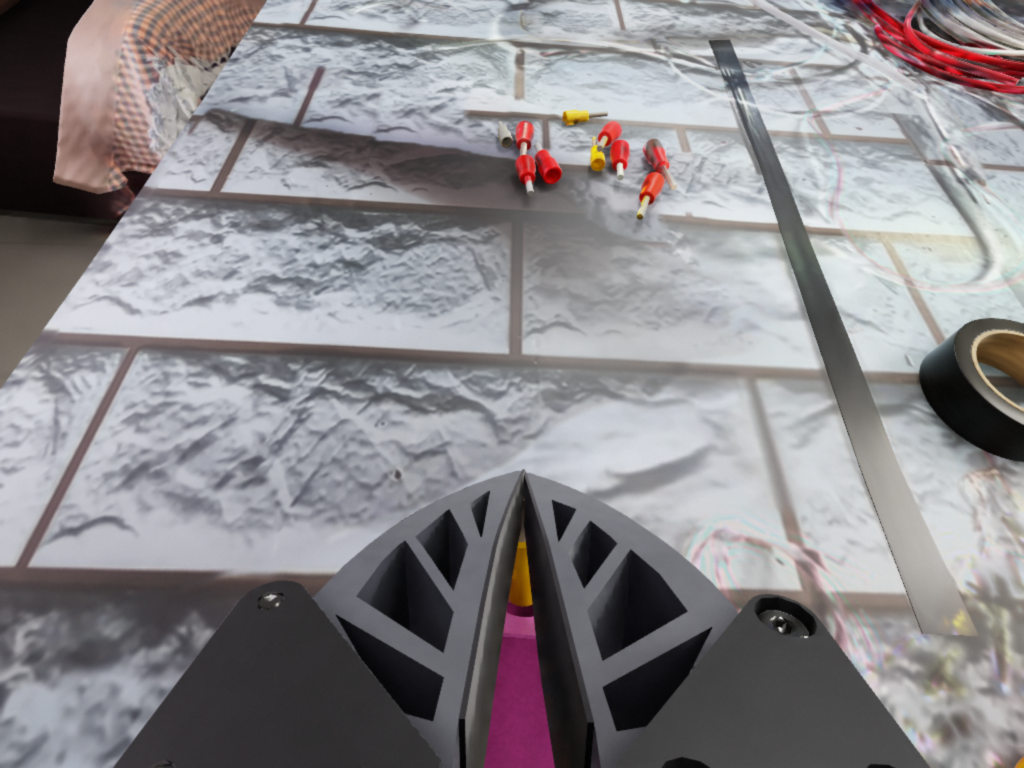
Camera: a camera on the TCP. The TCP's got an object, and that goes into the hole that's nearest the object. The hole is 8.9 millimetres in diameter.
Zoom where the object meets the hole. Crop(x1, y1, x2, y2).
crop(440, 460, 630, 650)
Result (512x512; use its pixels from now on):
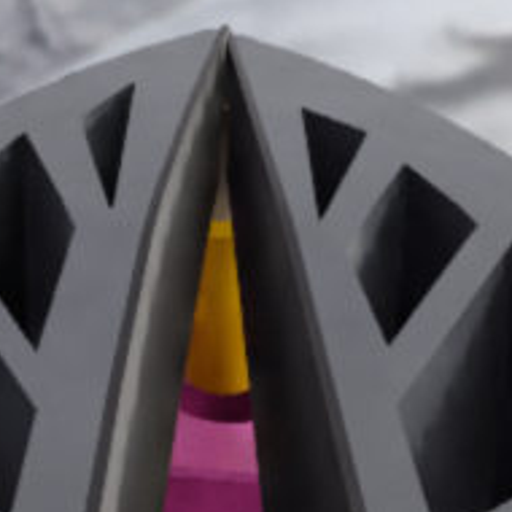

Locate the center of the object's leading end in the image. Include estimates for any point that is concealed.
(224, 364)

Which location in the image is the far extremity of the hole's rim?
(219, 384)

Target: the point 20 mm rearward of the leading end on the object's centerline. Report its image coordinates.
(220, 171)

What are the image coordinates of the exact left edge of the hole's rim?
(166, 395)

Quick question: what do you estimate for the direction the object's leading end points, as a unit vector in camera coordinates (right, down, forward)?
[0.03, 0.95, 0.31]

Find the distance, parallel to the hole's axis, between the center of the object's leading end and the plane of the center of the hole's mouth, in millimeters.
2.7 mm

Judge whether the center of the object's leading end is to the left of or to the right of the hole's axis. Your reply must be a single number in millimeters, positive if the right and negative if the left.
+0.3

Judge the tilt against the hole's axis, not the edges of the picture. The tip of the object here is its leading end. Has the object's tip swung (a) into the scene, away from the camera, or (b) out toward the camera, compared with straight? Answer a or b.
a

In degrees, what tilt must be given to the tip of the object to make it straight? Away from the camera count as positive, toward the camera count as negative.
-22.1°

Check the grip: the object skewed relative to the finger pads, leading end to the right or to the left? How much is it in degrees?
Right, 2.0°

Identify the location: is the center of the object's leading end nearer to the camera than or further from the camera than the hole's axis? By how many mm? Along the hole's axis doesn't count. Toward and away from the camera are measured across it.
Further, 1.9 mm

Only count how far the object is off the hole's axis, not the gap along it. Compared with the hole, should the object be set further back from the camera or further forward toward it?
Further forward
